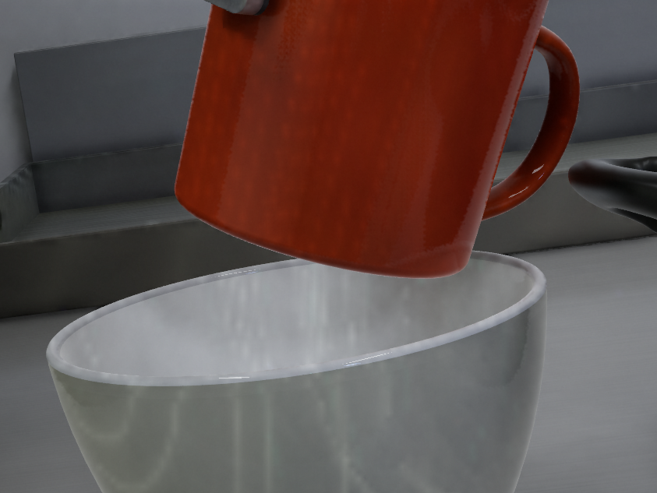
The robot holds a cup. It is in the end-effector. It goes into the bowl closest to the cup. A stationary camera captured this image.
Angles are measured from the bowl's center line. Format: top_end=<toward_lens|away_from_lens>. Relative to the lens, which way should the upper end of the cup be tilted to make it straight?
top_end=away_from_lens

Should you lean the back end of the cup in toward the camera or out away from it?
away

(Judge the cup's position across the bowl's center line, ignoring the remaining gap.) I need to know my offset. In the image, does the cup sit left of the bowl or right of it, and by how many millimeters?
Right of it, 9.1 mm

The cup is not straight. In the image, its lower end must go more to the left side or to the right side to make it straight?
right

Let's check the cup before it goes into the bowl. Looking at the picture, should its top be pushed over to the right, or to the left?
Left

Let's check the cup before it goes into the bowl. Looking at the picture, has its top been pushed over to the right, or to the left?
Right
